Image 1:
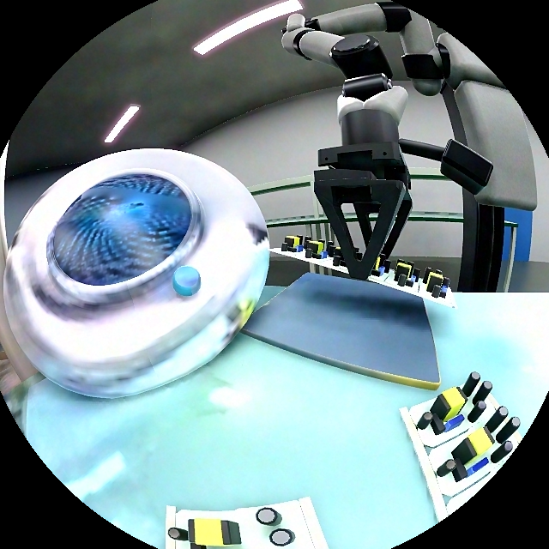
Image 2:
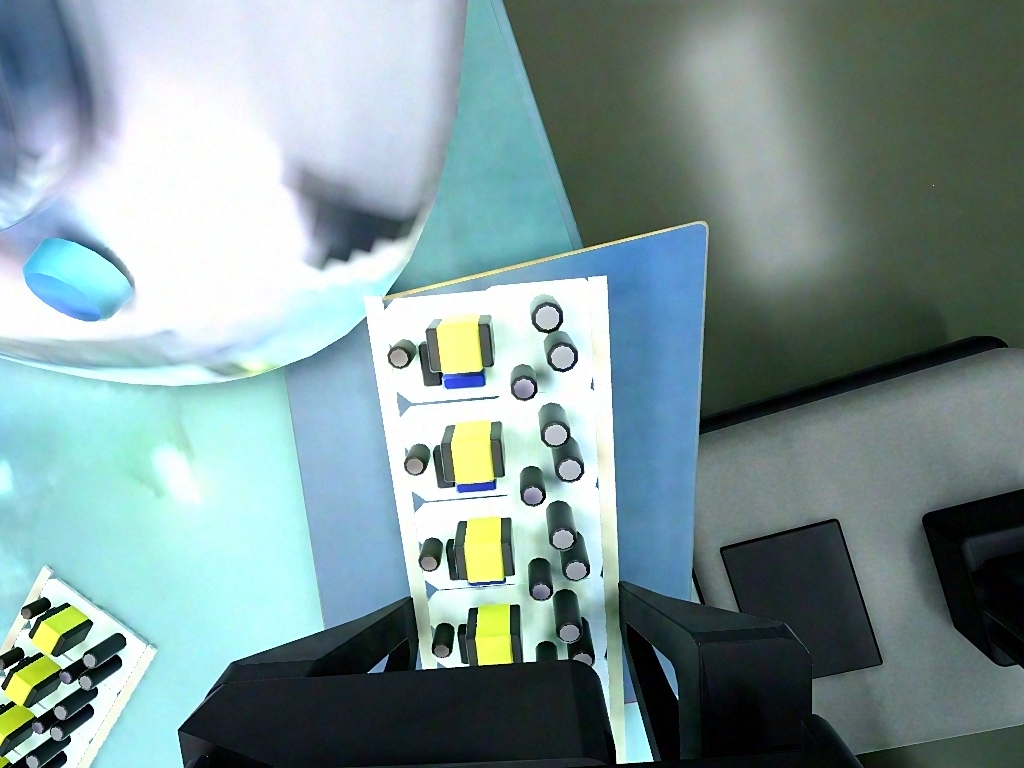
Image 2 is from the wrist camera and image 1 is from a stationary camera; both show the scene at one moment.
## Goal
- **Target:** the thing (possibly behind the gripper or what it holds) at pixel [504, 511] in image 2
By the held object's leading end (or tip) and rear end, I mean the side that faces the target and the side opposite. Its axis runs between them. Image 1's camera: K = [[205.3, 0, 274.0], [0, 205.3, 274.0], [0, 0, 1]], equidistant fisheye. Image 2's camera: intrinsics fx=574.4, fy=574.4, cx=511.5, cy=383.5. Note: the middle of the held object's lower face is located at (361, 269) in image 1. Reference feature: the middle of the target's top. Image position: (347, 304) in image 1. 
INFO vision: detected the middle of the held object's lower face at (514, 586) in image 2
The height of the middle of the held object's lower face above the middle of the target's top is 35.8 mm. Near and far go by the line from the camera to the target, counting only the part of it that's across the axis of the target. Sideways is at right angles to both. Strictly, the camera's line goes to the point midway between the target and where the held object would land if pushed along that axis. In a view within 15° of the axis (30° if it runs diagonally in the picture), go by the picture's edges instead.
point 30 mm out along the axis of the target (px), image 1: (347, 276)
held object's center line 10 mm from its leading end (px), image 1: (363, 259)
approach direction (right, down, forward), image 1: [0.14, 0.94, 0.30]
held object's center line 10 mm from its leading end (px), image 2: (515, 607)
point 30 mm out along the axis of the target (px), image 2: (488, 543)
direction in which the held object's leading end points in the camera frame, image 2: [0.00, -0.28, 0.96]
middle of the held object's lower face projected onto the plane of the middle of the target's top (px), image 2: (529, 542)
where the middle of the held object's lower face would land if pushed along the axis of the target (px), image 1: (360, 302)
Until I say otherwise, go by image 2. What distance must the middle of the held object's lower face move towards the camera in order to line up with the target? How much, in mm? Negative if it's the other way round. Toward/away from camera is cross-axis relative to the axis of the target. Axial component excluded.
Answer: 6.9
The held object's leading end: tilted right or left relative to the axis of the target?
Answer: left
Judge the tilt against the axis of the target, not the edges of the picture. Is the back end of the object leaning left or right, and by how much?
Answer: Right, 12°
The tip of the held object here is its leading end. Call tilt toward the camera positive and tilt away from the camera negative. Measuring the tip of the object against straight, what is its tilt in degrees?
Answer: +6°
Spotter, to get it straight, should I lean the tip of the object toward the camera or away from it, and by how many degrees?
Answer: Away from the camera, 6°
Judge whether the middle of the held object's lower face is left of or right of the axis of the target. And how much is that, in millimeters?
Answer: 12.8 mm right
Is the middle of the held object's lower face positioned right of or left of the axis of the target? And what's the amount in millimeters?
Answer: 12.8 mm right
